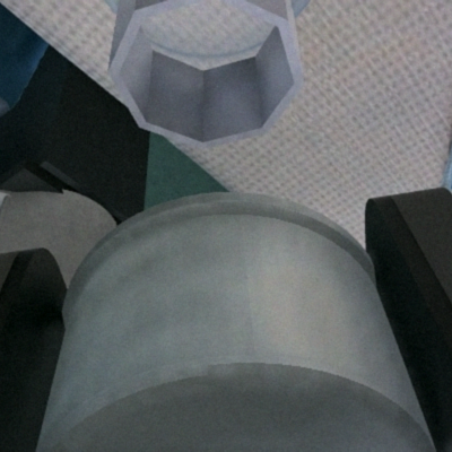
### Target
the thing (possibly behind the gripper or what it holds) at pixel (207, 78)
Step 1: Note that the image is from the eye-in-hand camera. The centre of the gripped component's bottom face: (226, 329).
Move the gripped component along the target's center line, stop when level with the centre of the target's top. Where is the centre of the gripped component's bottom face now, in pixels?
(220, 108)
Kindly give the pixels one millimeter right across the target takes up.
7.2
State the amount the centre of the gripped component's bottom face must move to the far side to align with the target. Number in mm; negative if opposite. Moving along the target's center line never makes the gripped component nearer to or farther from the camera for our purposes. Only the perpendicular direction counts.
-5.3
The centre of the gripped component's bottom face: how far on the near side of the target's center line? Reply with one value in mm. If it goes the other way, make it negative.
-5.3
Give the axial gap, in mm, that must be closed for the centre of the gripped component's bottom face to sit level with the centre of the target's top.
36.4 mm
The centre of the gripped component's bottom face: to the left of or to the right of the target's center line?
right
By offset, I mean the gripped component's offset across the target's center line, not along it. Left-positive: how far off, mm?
-1.7 mm
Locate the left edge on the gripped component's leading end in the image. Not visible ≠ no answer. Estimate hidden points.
(65, 334)
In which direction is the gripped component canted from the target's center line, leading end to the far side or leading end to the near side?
far side
